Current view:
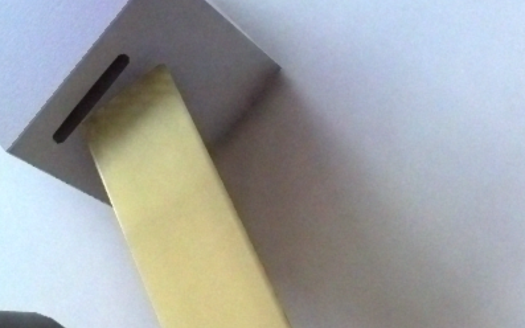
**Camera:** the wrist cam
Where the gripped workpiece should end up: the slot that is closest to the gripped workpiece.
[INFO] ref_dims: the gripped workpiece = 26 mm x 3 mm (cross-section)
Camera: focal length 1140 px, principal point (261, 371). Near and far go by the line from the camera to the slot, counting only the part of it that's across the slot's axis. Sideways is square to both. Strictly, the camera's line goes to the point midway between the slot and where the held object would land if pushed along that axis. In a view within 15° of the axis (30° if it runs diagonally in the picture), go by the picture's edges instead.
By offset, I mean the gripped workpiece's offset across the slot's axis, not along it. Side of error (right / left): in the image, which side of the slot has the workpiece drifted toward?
Right
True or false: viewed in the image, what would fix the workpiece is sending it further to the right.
False
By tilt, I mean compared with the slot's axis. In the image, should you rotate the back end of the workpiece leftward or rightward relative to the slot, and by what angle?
Rightward, 13°
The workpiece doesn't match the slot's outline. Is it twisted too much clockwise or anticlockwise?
clockwise
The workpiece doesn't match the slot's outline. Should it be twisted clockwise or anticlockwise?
anticlockwise
